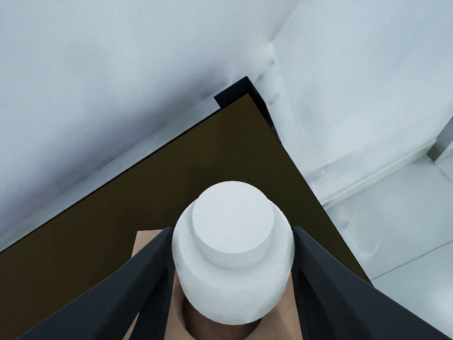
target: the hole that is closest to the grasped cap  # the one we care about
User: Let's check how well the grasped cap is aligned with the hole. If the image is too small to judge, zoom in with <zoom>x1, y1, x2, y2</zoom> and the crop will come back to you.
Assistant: <zoom>110, 110, 340, 340</zoom>
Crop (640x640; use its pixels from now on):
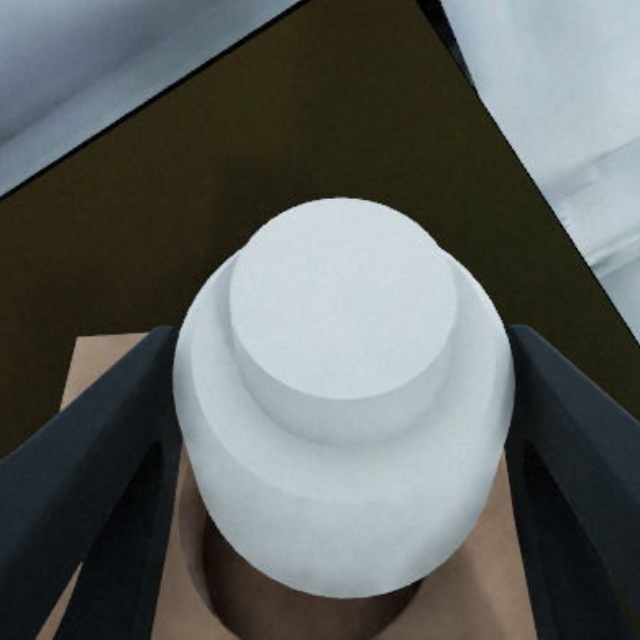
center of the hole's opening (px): (308, 494)
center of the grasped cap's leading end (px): (342, 417)
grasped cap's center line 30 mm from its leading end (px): (340, 303)
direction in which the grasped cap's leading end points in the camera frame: [0.03, 0.69, 0.72]
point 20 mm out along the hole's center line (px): (295, 448)
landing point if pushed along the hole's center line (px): (353, 492)

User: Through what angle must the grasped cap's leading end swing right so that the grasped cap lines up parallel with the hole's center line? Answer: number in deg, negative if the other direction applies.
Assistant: +3.2
